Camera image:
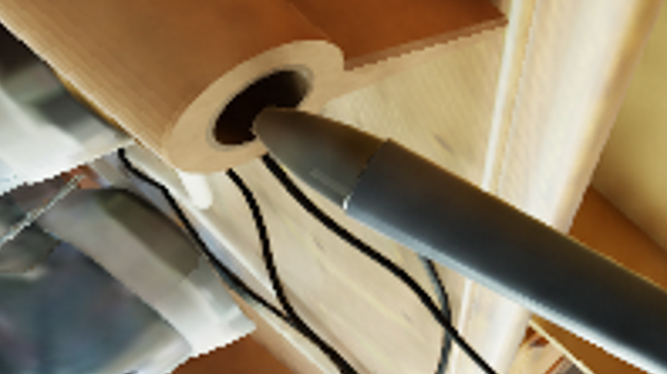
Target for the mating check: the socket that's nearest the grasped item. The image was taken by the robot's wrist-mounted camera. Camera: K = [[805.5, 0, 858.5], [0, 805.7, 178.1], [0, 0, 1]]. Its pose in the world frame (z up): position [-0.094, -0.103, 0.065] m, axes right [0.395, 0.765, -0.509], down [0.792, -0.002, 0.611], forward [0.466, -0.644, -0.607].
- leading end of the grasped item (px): [258, 117]
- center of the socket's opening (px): [262, 107]
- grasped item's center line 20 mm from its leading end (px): [432, 209]
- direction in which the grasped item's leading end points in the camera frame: [-0.81, -0.52, -0.26]
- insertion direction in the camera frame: [-0.74, -0.67, -0.06]
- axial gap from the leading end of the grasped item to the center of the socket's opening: 2 mm
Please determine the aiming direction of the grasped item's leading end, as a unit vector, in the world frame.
[-0.85, -0.45, 0.26]
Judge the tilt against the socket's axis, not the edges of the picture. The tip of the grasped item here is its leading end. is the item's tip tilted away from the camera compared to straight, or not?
no
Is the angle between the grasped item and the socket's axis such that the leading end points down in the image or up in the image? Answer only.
down
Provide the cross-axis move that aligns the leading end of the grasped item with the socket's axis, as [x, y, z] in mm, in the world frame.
[1.9, -3.0, -2.0]
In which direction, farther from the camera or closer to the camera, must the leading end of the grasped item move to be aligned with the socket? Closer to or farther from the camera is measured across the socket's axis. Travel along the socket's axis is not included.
farther
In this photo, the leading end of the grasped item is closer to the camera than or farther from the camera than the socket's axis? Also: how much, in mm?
4 mm closer
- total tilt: 15°
